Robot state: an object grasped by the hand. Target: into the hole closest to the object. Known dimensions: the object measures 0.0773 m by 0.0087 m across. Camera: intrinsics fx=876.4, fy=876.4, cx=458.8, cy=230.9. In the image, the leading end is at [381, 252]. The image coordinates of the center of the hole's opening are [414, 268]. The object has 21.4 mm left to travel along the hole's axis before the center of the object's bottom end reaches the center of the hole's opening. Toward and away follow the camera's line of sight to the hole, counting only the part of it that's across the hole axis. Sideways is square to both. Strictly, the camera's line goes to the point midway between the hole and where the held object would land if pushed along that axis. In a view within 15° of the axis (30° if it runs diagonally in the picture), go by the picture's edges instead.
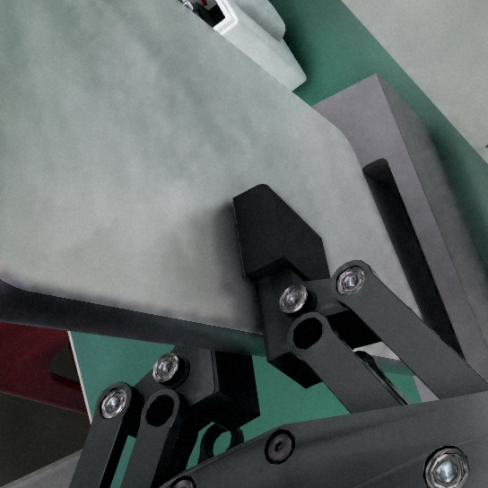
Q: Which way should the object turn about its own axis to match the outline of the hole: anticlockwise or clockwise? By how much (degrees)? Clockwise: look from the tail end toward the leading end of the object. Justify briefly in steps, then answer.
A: Across its leading end, its midline runs from [368, 258] to [393, 246]
Matched to the hole, that would run from [368, 258] to [394, 246]
So it's rolled about 1° anticlockwise
Answer: 1° clockwise
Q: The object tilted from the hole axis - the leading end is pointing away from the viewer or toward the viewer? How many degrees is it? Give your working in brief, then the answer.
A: Leading end at [381, 252]
50 mm back along its center line: [310, 215]
If it were straight, that would be at [308, 214]
The difference has a component of 1.8 px toward the viewer
At about 3.74 px/mm, that's 1.8 / 3.74 = 0.5 mm
Its tail end leans asin(0.5 / 50) = 1° that way, so its leading end points away from the viewer
Answer: 1° away
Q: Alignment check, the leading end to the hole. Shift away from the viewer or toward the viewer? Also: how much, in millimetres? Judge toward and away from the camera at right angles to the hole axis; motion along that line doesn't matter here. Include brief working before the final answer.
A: Leading end at [381, 252], hole at [414, 268]
Gap along the axis ≈ 21.4 mm
Pushed straight in, it lands at [404, 264]
Its miss has a component of 10.3 px away from the viewer
Scale that way ≈ 2.96 px/mm
Offset = 10.3 / 2.96 = 3.5 mm
Answer: 3.5 mm toward
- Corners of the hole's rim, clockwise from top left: [359, 168], [385, 155], [473, 378], [445, 391]
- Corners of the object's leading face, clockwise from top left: [328, 158], [352, 145], [438, 354], [411, 366]
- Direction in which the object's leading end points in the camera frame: [0.25, 0.20, 0.95]
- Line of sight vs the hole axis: 21°
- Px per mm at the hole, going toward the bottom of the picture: 3.2
